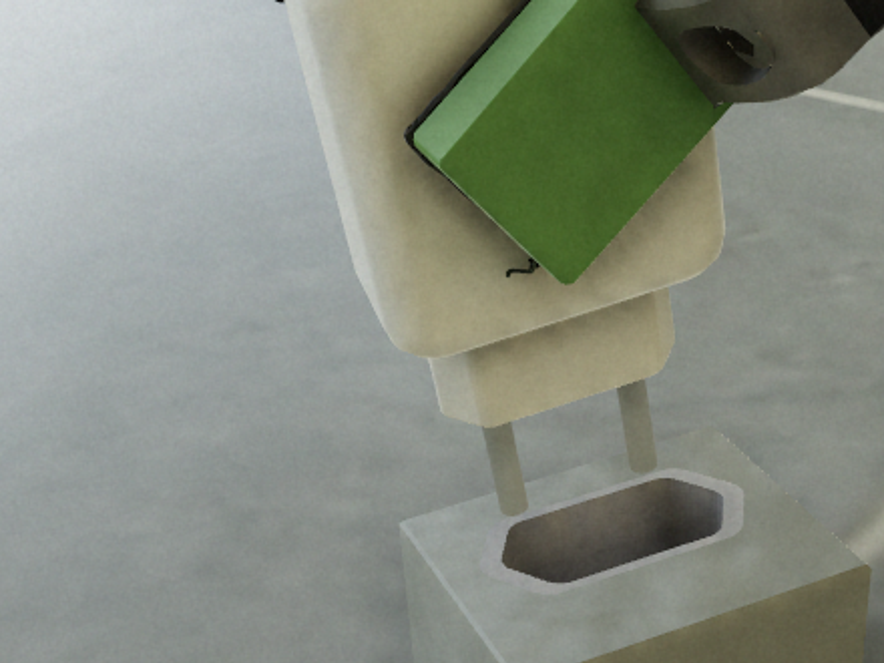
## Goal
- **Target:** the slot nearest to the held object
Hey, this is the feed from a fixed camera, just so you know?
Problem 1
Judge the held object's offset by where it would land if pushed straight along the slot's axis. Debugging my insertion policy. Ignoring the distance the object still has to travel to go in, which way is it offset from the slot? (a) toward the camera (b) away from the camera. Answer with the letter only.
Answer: a
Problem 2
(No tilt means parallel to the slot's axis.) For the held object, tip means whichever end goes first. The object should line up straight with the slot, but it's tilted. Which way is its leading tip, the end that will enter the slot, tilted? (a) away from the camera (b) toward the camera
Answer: a
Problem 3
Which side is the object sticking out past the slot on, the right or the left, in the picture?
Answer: left
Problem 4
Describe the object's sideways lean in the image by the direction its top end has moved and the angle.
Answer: Left, 7°
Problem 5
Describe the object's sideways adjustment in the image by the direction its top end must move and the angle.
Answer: Right, 7°
